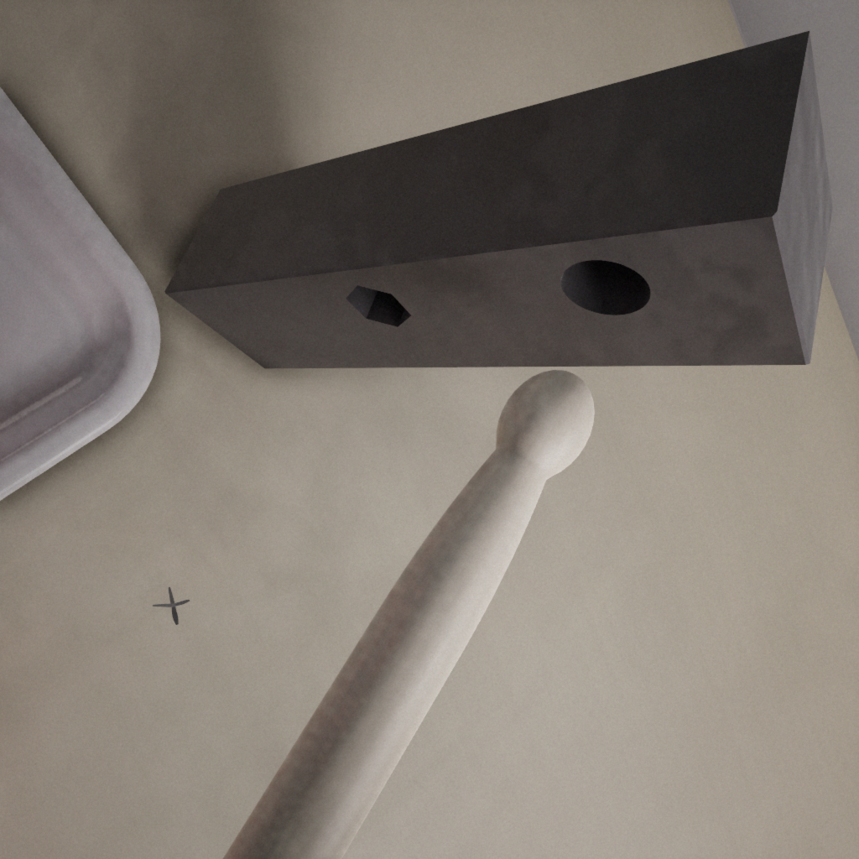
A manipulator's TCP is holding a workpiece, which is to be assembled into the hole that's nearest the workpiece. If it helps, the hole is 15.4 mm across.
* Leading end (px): [573, 376]
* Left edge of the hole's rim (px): [560, 279]
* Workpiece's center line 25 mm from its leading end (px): [497, 502]
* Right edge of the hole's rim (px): [649, 299]
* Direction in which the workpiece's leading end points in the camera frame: [0.53, -0.82, 0.22]
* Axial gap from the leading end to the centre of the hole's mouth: 16.6 mm
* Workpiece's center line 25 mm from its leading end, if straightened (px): [535, 515]
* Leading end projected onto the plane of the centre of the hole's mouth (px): [596, 295]
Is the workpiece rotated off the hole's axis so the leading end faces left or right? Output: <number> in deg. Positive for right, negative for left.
14
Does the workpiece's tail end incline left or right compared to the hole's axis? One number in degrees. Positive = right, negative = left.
-14
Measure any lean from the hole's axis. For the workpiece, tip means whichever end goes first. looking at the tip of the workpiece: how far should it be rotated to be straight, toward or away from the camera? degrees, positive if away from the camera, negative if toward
+4°
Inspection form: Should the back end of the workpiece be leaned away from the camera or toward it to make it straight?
The back end should be leaned 4° toward the camera.
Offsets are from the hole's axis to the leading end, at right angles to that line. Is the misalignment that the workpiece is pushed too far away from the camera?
Yes
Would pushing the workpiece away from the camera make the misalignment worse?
Yes
